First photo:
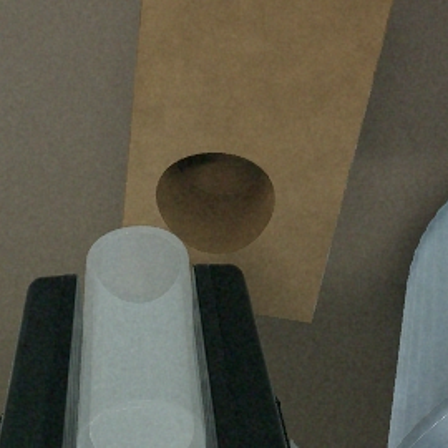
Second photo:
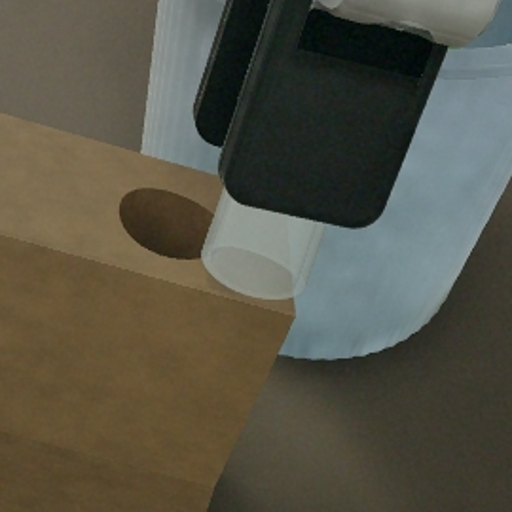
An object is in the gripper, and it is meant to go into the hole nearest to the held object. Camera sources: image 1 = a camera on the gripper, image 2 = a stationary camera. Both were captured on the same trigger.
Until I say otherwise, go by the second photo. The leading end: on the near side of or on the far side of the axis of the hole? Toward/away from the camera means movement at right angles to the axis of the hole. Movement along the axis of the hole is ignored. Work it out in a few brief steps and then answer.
The second photo: leading end at (251, 271), hole at (171, 223)
The first photo: leading end at (138, 267), hole at (215, 203)
Let g be the gap along the axis, d the offset away from the second photo's camera, and s the offset to the right in the second photo
s ≈ 13.7 mm
In the second photo it looks -2.5 mm out along the axis: 0.83 g + 0.55 d - 0.03 s = -2.5
In the first photo it looks -10.7 mm across the axis (right is positive): 0.97 d - 0.24 s = -10.7
Solving: g = 2.5 mm, d = -7.6 mm
Answer: Near side
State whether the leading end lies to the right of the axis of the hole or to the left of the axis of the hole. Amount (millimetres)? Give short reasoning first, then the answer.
Leading end at (251, 271), hole at (171, 223)
Gap along the axis ≈ 2.6 mm
Pushed straight in, it lands at (245, 284)
Its miss has a component of 91.2 px right
Scale that way ≈ 6.68 px/mm
Offset = 91.2 / 6.68 = 13.7 mm
Answer: 13.7 mm right
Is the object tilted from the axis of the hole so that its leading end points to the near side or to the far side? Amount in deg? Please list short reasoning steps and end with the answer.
Leading end at (251, 271)
10 mm back along its center line: (272, 210)
If it were straight, that would be at (275, 217)
The difference has a component of 5.9 px to the far side
At about 3.65 px/mm, that's 5.9 / 3.65 = 1.6 mm
Its back end leans asin(1.6 / 10) = 9° that way, so its leading end points to the near side
Answer: 9° to the near side
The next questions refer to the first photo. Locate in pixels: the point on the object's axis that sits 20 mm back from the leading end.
(140, 359)
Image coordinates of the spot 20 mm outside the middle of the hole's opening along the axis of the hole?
(205, 286)
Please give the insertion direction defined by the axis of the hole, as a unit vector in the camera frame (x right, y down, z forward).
[0.14, -0.44, 0.88]
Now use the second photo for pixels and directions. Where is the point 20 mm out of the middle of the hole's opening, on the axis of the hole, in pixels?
(212, 114)
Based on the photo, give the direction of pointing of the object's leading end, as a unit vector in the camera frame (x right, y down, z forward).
[-0.26, 0.90, 0.35]
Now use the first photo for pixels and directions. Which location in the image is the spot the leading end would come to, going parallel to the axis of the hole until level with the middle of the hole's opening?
(140, 257)
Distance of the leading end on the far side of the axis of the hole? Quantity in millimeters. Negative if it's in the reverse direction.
12.4
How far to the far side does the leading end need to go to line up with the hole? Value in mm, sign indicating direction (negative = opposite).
-12.4
